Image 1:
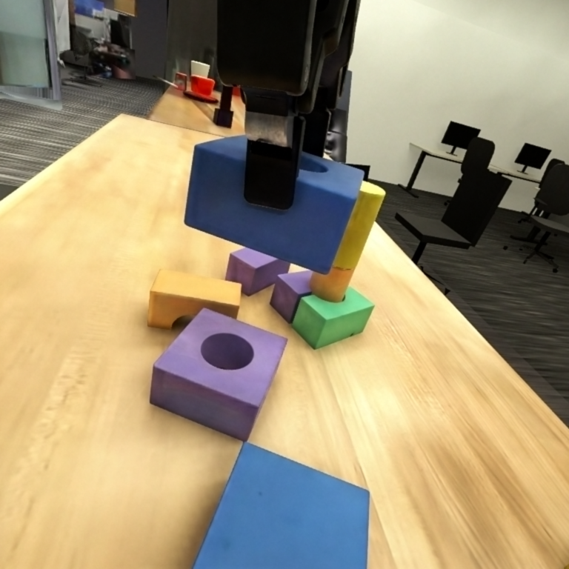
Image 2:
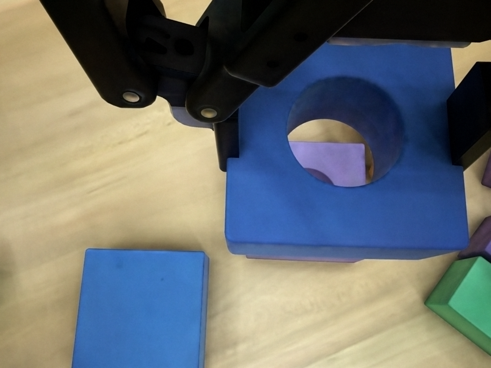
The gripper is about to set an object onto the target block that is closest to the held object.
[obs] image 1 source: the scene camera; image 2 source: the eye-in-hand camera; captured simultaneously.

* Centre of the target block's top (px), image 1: (228, 349)
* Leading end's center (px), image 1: (274, 226)
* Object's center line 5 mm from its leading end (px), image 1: (276, 218)
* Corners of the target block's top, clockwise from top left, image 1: (203, 305), (289, 337), (260, 407), (151, 364)
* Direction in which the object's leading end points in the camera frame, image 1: [-0.25, 0.83, 0.49]
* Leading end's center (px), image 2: (324, 164)
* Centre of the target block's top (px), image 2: (306, 196)
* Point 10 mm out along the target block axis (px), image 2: (308, 193)
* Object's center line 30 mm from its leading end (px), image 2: (339, 137)
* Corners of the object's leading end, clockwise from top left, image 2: (234, 76), (412, 81), (425, 261), (226, 255)
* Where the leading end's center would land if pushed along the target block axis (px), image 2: (297, 214)
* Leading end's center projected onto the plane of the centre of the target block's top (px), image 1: (239, 360)

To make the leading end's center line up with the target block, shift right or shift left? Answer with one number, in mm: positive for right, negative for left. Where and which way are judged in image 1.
-10.0

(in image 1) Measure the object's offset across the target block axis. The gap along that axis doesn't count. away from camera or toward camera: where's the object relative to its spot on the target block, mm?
toward camera, 8.4 mm

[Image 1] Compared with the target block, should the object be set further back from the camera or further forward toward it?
Further back

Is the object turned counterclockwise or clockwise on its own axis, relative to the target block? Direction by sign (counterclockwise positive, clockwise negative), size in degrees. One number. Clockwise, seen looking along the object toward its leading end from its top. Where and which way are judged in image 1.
0

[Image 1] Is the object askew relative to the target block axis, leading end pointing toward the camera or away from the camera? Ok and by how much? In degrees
0°
